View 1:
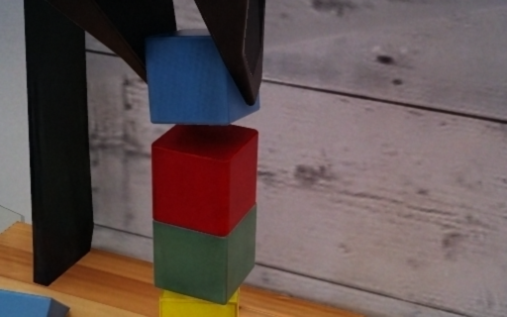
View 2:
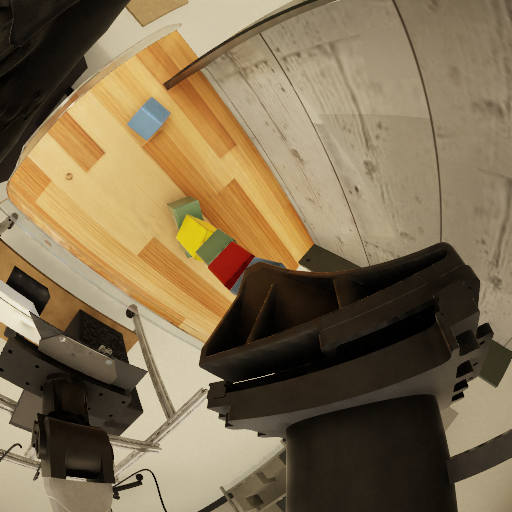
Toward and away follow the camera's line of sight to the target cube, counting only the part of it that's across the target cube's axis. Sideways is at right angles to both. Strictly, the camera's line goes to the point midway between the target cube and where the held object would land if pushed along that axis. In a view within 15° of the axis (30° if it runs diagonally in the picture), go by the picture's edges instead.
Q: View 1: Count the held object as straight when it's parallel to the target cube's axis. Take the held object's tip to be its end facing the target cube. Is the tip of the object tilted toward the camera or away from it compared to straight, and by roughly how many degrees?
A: Toward the camera, 14°

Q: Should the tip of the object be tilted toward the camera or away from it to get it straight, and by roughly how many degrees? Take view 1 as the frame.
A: Away from the camera, 14°

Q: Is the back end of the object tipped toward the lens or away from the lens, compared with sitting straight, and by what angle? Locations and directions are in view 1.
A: Away from the lens, 14°

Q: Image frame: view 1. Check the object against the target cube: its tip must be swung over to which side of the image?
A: Left
